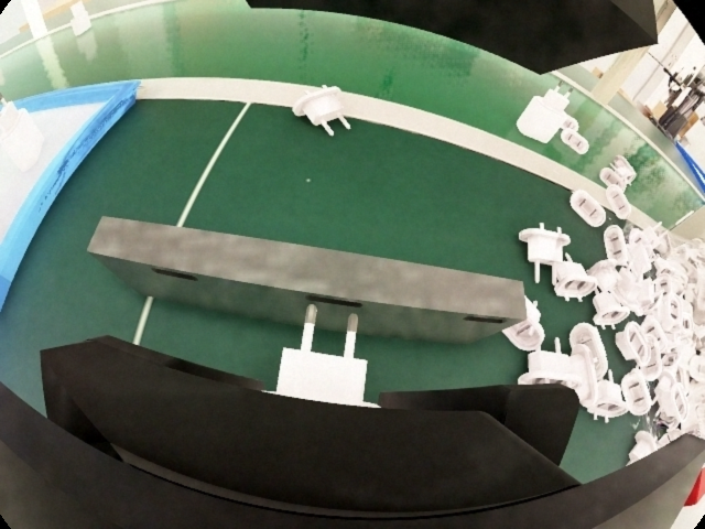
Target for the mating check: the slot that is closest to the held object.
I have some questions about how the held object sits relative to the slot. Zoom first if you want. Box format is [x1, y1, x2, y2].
[250, 250, 400, 400]
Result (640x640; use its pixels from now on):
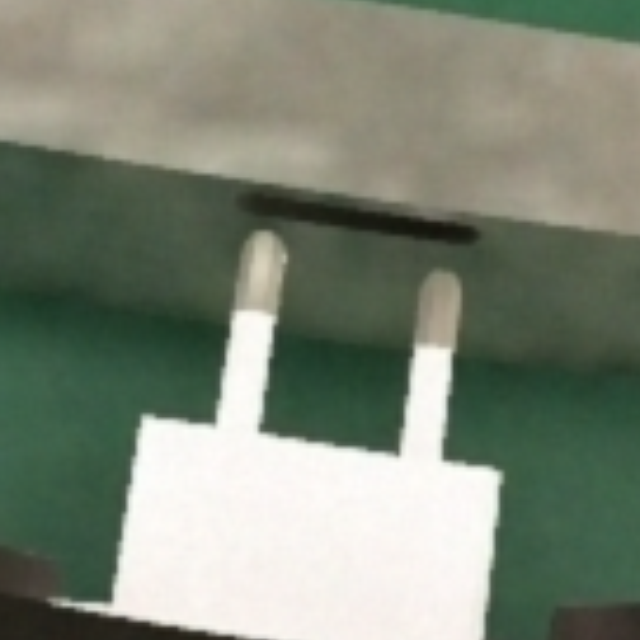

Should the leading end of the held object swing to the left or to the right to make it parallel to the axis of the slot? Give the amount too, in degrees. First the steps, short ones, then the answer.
Leading end at (357, 254)
30 mm back along its center line: (312, 584)
If it were straight, that would be at (318, 586)
The difference has a component of 6.6 px to the left
At about 11.7 px/mm, that's 6.6 / 11.7 = 0.6 mm
Its tail end leans asin(0.6 / 30) = 1° that way, so its leading end points to the right
=> left, 1°

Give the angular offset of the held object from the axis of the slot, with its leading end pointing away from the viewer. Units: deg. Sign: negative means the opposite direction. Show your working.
If it were straight, the held object would be seen about 73° from end-on
It's seen about 79° from end-on
Its tail end leans 79 - 73 = 6° away from the viewer, so its leading end points toward the viewer
=> -6

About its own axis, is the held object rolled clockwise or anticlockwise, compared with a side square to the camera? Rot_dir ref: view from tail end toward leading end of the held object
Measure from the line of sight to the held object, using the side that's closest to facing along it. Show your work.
Across its leading end, its midline runs from (249, 229) to (458, 276)
Square to the camera, that would run from (243, 237) to (472, 269)
So it's rolled about 23° clockwise
=> clockwise

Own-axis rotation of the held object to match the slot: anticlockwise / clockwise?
anticlockwise

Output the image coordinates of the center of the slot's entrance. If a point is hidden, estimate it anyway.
(357, 219)

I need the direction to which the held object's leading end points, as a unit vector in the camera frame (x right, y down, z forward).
[0.12, -0.93, 0.34]

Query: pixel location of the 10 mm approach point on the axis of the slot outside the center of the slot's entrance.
(344, 325)

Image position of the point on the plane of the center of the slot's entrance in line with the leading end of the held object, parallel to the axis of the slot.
(361, 220)

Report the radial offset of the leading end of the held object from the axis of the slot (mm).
0.4 mm
